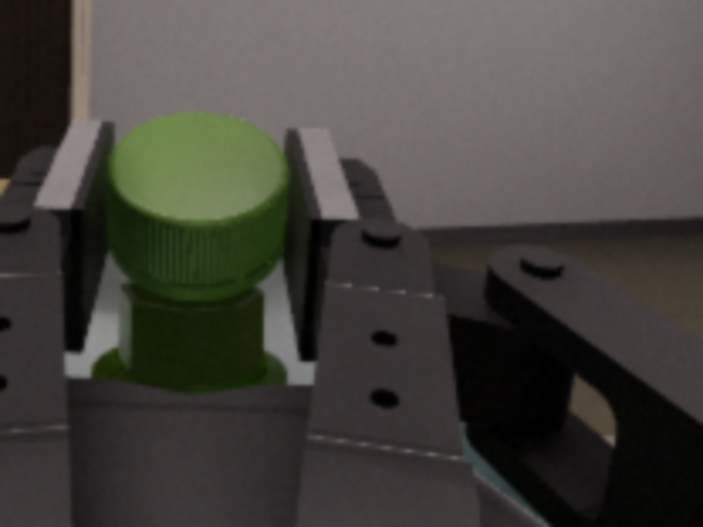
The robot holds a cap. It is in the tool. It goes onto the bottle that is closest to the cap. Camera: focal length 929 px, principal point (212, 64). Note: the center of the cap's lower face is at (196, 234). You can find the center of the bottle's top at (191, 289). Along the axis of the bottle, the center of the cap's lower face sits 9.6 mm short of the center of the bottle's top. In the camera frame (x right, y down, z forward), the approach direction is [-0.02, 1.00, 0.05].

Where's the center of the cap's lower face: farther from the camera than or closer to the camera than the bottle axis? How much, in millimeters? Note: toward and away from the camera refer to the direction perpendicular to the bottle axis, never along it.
Closer, 0.2 mm
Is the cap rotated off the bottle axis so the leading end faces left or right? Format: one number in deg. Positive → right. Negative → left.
0
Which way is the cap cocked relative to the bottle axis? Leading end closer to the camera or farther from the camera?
Farther
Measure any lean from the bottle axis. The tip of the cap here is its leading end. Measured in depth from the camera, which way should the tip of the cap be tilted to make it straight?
Toward the camera
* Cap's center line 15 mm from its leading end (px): (198, 166)
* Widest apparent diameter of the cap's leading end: 177 px
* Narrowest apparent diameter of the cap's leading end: 125 px
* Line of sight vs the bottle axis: 73°
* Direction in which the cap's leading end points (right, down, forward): [-0.03, 0.83, 0.55]
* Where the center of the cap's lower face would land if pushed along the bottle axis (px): (194, 289)
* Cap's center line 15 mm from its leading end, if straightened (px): (198, 146)
